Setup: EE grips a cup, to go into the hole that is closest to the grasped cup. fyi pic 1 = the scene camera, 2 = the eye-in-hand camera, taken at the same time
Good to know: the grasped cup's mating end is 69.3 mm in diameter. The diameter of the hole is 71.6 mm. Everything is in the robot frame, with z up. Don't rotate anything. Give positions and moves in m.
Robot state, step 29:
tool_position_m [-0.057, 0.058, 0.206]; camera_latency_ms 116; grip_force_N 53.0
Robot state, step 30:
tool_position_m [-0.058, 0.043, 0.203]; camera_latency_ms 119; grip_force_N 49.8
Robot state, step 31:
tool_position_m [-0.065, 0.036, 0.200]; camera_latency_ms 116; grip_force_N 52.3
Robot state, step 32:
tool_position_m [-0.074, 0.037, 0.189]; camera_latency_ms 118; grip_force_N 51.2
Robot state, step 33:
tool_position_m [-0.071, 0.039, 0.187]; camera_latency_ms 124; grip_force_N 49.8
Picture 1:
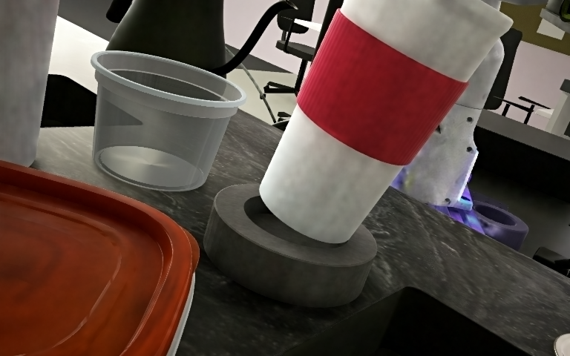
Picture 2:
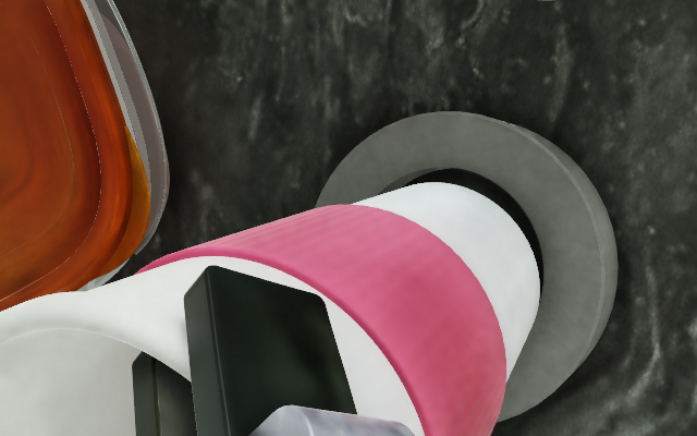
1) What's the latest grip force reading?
49.8 N
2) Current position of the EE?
[-0.071, 0.039, 0.187]
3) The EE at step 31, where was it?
[-0.065, 0.036, 0.200]
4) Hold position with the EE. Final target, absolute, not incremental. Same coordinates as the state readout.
[-0.071, 0.039, 0.187]
